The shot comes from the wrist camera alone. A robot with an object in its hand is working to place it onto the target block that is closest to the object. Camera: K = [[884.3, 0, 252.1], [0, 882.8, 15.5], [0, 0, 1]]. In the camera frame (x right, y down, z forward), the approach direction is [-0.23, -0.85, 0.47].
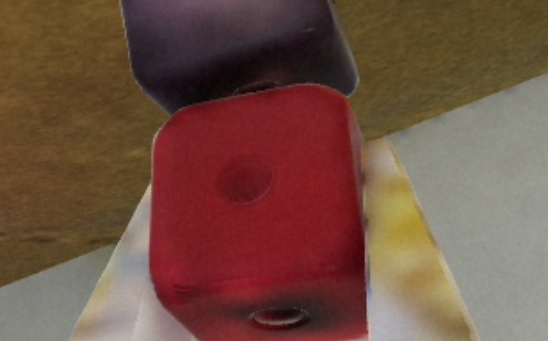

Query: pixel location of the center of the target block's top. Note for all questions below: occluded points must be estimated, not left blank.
(259, 94)
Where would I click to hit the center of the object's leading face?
(268, 136)
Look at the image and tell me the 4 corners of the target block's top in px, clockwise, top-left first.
(138, 91), (329, 27), (362, 97), (202, 148)
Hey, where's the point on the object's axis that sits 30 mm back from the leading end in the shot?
(278, 300)
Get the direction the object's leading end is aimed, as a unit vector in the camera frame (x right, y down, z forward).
[-0.04, -0.78, 0.63]
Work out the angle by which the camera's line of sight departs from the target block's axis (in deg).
67 degrees
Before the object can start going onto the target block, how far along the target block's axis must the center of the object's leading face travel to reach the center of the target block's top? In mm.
8 mm
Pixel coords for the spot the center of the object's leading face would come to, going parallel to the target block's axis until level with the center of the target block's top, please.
(259, 99)
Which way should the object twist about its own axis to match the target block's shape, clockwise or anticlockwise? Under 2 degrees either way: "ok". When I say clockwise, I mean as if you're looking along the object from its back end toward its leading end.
ok
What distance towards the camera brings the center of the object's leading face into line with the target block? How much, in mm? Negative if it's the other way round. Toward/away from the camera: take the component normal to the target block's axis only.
2
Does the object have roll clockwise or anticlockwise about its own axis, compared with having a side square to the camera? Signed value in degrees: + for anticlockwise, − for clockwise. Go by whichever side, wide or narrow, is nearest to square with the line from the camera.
14
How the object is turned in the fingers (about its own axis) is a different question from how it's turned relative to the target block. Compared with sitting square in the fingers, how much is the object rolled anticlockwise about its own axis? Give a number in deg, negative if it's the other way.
-1
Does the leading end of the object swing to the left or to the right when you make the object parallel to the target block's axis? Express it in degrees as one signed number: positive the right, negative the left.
-10
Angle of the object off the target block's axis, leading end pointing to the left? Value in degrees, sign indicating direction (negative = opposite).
-10
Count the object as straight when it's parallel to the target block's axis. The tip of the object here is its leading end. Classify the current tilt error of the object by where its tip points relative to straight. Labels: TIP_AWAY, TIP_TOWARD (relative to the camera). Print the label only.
TIP_AWAY
